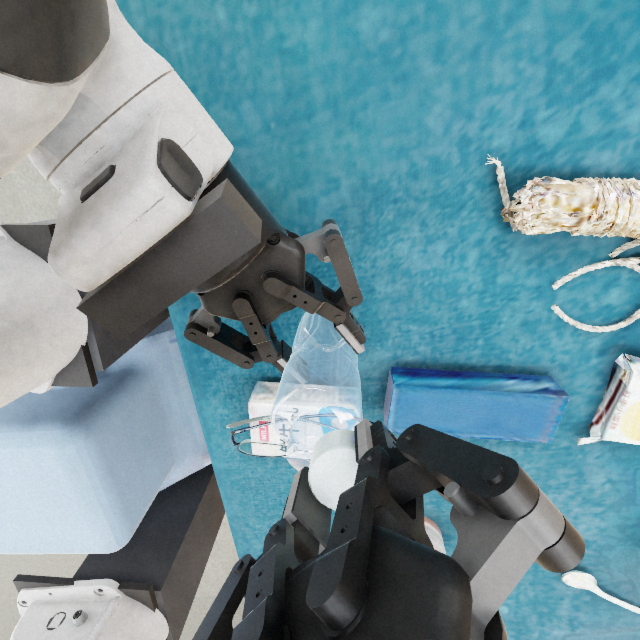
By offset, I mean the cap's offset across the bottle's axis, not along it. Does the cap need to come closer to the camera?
No.

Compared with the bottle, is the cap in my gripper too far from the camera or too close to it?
It's too close to the camera.

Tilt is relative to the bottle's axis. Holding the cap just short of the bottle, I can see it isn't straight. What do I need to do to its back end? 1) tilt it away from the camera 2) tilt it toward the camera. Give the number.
1

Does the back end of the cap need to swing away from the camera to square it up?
Yes

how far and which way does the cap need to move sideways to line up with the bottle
17.0 mm left

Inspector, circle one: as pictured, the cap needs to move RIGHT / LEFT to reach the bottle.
Left
